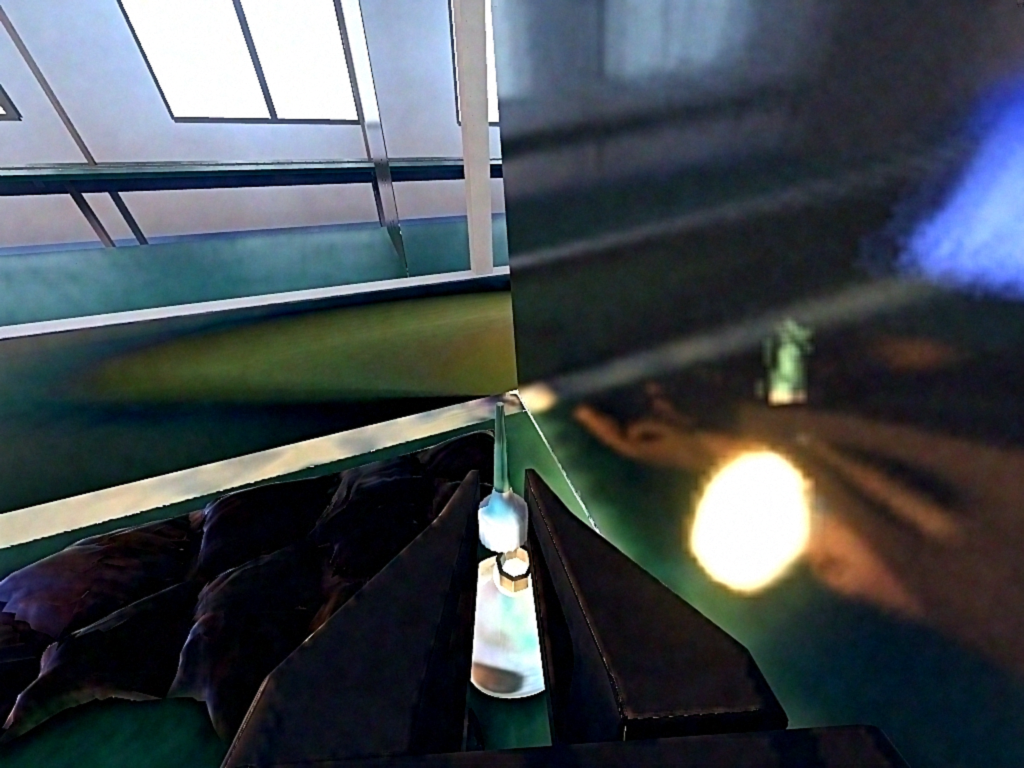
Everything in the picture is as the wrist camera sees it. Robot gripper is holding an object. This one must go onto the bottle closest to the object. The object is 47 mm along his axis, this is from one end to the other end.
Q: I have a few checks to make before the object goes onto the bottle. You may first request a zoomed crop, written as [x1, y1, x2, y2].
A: [410, 400, 620, 610]
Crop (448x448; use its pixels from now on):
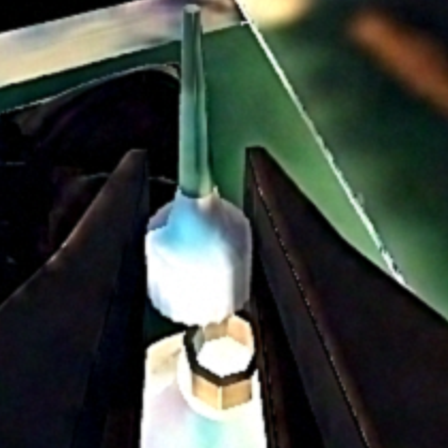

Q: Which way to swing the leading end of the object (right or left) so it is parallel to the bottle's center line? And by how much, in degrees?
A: Left, 1°

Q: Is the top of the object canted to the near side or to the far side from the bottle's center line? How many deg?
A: Far side, 12°

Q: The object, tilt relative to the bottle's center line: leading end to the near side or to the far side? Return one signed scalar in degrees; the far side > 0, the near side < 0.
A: -12

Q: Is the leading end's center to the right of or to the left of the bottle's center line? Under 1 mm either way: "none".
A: Left

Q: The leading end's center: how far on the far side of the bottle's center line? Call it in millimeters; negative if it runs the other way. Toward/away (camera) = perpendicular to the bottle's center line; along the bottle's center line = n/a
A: 7.3

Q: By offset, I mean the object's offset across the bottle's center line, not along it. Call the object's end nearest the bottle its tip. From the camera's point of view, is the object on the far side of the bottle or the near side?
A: The far side

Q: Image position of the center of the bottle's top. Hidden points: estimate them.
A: (224, 342)

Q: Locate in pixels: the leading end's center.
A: (199, 281)

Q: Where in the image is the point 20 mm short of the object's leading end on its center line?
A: (196, 177)

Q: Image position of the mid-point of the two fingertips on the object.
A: (196, 178)

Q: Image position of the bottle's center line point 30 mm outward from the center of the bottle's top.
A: (226, 221)

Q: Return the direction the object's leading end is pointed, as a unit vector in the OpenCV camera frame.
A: [0.01, 0.91, 0.41]

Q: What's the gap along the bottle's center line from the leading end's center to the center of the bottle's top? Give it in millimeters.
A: 4.0 mm

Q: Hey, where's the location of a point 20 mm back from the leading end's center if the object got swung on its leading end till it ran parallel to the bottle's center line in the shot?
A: (198, 200)

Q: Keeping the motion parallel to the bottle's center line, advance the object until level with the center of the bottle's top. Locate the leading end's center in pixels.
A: (200, 295)
